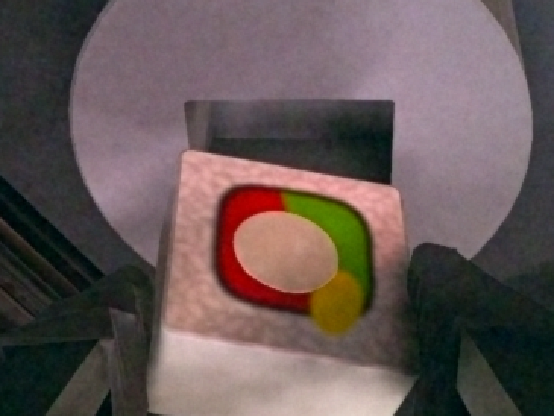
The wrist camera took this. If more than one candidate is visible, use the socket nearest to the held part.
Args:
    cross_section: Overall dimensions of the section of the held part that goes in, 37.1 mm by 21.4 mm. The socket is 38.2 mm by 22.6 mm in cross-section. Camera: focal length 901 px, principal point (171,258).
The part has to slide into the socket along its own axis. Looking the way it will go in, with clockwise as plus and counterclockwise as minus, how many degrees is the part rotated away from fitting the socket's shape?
+17°
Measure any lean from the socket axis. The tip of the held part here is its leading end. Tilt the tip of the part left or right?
Right
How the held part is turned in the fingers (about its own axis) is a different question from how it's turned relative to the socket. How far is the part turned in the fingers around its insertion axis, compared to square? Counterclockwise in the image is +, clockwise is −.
-14°
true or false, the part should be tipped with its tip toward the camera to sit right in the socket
false
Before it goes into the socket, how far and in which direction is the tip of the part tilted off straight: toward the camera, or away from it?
8° toward the camera
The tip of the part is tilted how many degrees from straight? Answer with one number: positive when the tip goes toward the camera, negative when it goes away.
+8°
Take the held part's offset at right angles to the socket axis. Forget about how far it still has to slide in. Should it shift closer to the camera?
No
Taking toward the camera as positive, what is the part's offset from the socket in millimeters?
2.3 mm
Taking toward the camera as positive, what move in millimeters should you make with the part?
-2.3 mm
